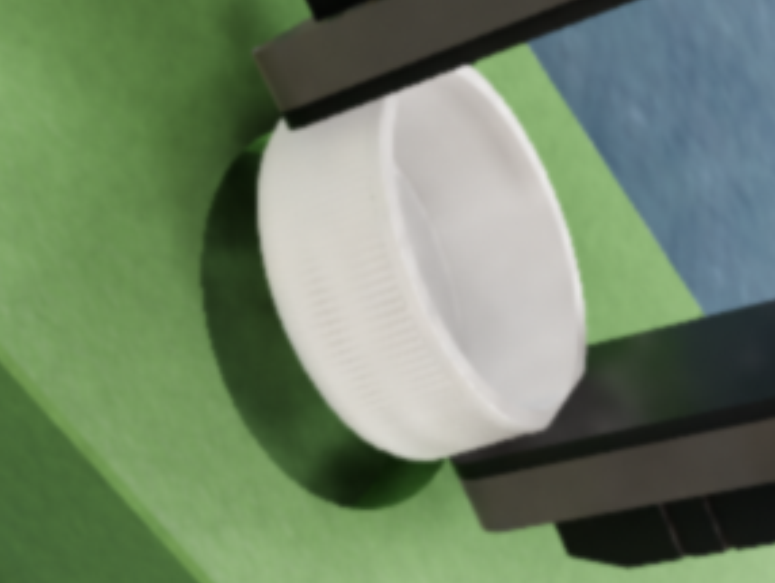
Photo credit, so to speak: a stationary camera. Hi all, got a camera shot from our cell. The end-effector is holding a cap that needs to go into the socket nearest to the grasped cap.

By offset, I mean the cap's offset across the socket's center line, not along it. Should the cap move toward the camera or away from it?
away
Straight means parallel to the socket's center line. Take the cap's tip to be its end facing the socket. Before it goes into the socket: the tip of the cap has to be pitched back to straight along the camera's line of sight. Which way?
Away from the lens
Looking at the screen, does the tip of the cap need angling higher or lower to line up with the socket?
Higher
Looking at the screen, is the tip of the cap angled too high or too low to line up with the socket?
Too low
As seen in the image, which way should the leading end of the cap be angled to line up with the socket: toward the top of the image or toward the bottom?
top
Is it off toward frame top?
Yes
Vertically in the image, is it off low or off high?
High
